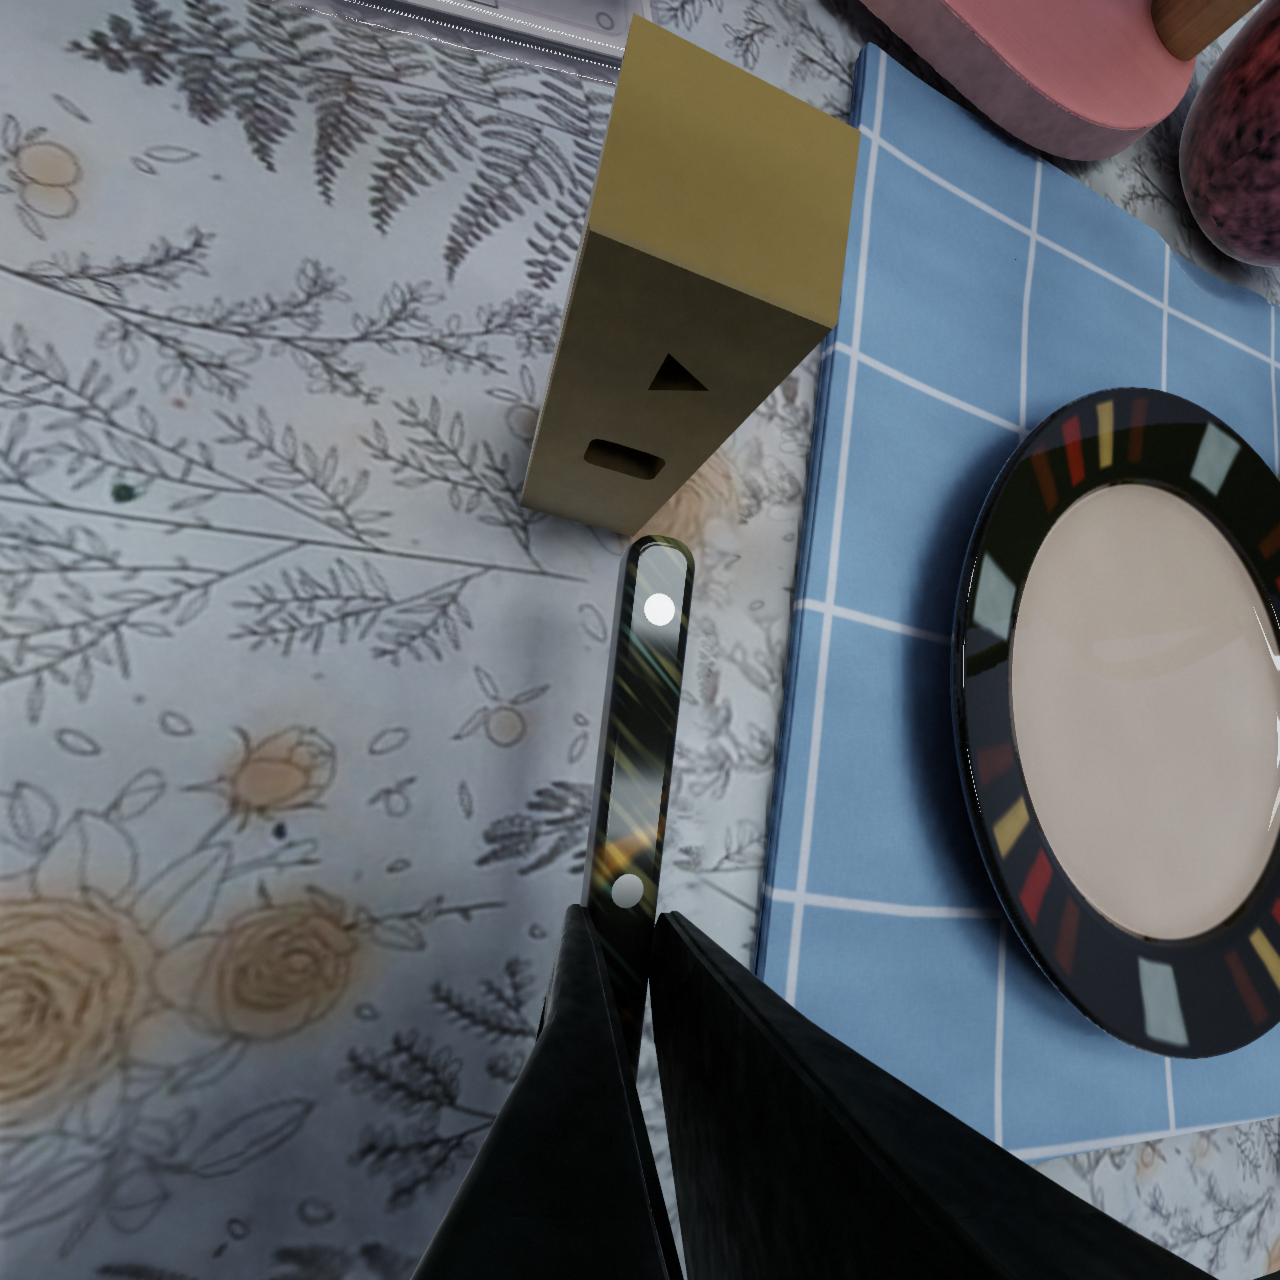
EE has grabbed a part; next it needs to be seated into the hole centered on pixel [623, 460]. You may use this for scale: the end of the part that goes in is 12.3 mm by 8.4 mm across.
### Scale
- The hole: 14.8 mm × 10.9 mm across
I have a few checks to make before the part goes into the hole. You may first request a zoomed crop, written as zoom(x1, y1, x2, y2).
zoom(340, 270, 860, 790)
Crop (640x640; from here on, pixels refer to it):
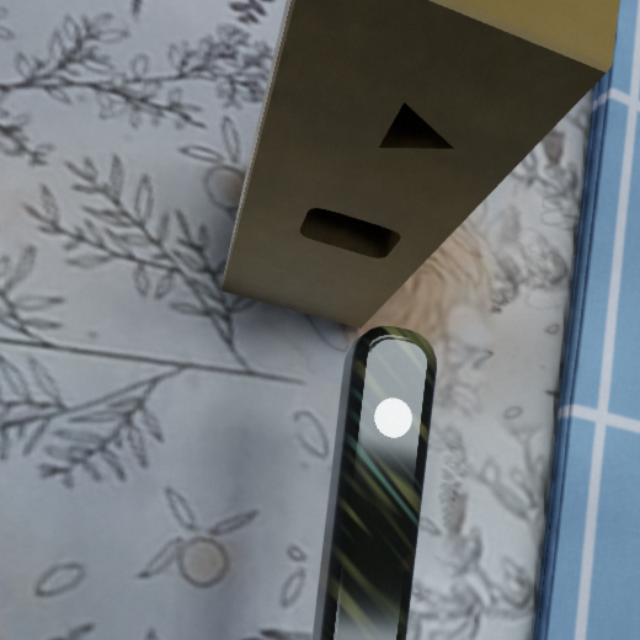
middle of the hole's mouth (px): [349, 234]
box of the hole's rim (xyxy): [297, 204, 405, 260]
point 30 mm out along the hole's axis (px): [315, 418]
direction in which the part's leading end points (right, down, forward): [0.11, -0.99, 0.09]
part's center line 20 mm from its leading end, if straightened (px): [370, 467]
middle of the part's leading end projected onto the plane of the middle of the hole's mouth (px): [412, 224]
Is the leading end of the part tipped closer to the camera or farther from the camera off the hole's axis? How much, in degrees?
4° closer
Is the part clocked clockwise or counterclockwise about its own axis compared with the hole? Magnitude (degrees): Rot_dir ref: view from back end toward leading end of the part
1° clockwise
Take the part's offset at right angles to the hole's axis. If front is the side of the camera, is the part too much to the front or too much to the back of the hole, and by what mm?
Too much to the front, 7 mm.
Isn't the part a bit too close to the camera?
Yes
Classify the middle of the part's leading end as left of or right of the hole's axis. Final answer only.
right
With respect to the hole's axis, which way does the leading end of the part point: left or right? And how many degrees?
3° left
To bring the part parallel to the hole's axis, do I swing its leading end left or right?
right
